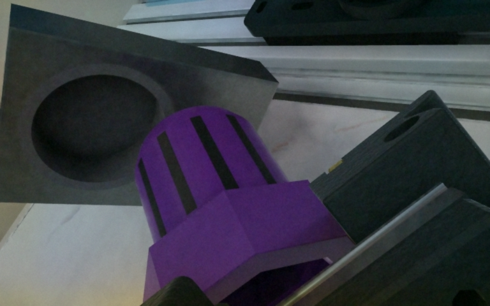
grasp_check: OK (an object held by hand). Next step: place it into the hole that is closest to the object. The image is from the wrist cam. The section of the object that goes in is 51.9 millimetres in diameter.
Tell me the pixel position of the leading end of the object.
(194, 152)
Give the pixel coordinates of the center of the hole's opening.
(102, 132)
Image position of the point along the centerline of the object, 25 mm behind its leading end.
(214, 194)
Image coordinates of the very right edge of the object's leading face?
(247, 133)
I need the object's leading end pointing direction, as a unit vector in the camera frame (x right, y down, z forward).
[-0.37, -0.62, 0.69]
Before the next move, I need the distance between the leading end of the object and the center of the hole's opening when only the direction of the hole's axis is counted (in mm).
22
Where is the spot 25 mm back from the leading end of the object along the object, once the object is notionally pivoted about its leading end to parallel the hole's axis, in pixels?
(214, 192)
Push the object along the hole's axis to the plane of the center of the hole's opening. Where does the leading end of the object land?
(180, 123)
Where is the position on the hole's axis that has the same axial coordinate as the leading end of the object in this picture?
(110, 164)
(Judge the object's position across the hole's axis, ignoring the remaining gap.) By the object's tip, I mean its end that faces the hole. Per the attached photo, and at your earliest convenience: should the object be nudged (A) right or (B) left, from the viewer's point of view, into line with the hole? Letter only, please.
B
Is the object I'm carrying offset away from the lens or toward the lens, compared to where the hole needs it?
It's offset away from the lens.
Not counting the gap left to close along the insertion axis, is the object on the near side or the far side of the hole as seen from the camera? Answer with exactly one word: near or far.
far
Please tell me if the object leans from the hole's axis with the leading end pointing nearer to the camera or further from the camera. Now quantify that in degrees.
3 degrees nearer
